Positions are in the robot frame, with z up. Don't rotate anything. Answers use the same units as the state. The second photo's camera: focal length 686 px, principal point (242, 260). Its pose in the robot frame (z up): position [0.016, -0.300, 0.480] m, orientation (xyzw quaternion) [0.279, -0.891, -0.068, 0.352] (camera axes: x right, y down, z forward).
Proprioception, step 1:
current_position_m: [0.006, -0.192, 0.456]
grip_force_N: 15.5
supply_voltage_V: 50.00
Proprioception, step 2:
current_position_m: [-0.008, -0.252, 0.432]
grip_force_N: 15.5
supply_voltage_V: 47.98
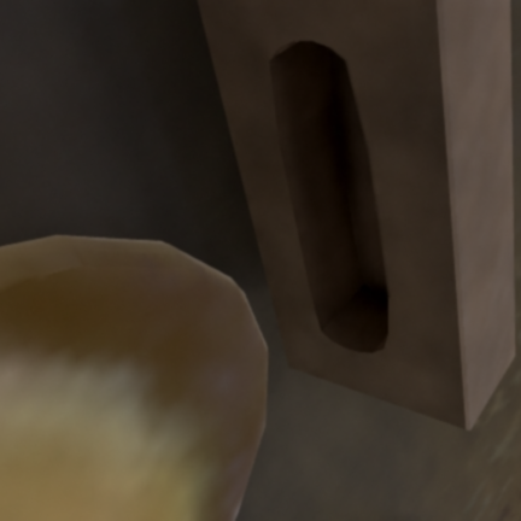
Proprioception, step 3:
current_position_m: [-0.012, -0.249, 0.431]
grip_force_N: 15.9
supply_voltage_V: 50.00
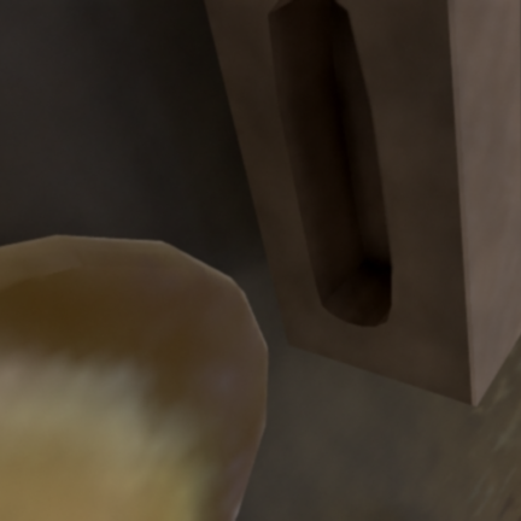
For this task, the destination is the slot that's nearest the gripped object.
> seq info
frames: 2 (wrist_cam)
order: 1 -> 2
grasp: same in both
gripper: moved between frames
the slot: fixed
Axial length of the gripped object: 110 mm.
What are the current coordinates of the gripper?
[-0.012, -0.249, 0.431]
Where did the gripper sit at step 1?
[0.006, -0.192, 0.456]
